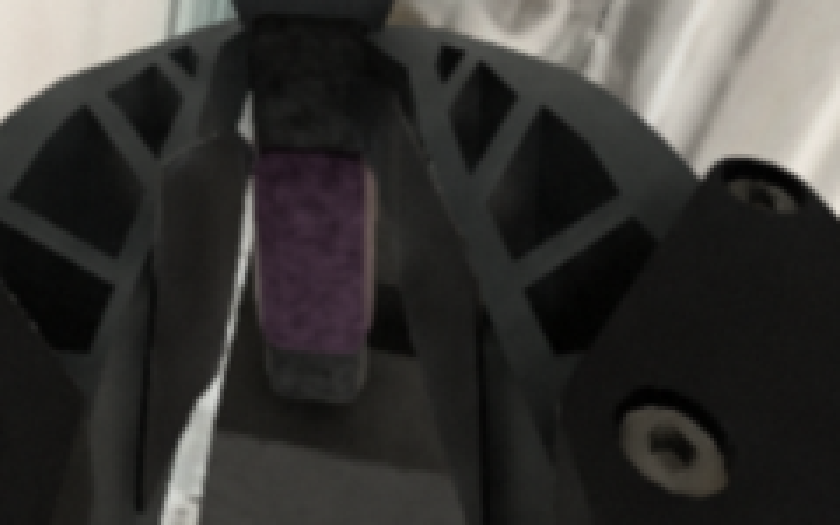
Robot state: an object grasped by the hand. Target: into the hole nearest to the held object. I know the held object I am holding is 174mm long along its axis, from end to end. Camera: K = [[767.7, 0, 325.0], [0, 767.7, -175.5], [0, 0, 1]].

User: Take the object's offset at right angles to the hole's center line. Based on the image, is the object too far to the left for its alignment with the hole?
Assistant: Yes
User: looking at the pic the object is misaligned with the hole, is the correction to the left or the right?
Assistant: to the right
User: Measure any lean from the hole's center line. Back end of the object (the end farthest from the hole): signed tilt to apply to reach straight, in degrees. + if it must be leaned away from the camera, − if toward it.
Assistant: 3.3°
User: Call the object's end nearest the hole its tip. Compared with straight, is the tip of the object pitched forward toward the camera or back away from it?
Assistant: The tip is pitched back away from the camera.
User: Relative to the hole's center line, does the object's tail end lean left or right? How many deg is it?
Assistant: 8.6° left
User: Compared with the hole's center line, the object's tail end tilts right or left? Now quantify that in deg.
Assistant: 8.6° left
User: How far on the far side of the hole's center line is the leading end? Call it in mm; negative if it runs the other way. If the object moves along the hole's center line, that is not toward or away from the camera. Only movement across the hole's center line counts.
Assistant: -20
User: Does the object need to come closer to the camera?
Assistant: No.
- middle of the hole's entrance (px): (401, 318)
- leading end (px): (317, 375)
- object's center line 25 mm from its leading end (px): (315, 283)
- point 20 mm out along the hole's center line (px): (420, 250)
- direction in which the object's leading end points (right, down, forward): [0.01, 0.92, 0.39]
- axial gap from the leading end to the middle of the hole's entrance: 3 mm
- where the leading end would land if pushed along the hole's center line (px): (314, 386)
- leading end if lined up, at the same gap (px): (404, 308)
